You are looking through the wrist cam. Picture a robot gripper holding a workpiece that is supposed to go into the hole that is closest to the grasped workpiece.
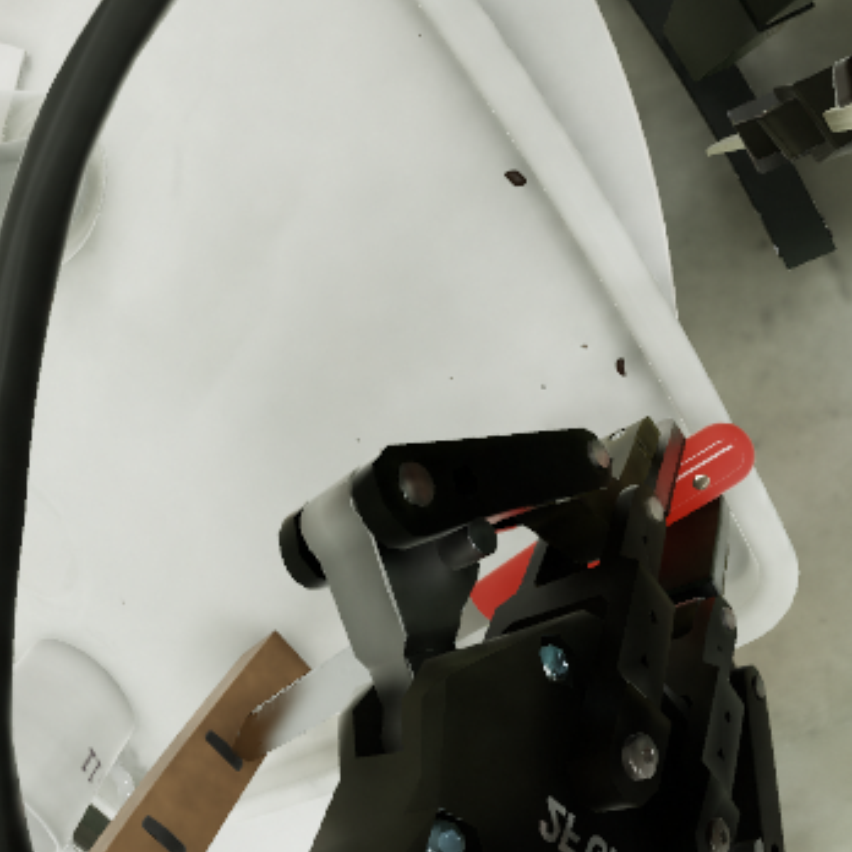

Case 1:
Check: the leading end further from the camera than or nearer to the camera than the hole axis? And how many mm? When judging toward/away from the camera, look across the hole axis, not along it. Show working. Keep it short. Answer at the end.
Leading end at x=234, y=754, hole at x=224, y=750
Gap along the axis ≈ 1.7 mm
Pushed straight in, it lands at x=232, y=755
Its miss has a component of 3.8 px further from the camera
Scale that way ≈ 2.01 px/mm
Offset = 3.8 / 2.01 = 1.9 mm
Answer: Further, 1.9 mm
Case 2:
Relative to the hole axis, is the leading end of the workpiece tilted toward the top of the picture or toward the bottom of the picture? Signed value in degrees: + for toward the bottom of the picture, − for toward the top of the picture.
2
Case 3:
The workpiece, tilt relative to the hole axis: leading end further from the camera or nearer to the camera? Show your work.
If it were straight, the workpiece would be seen about 36° from end-on
It's seen about 40° from end-on
Its tail end leans 40 - 36 = 4° further from the camera, so its leading end points nearer to the camera
Answer: Nearer
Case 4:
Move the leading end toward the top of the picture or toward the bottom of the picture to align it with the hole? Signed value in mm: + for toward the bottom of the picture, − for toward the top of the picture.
-3.3
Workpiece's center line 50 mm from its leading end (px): x=313, y=704
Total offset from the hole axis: 3.8 mm
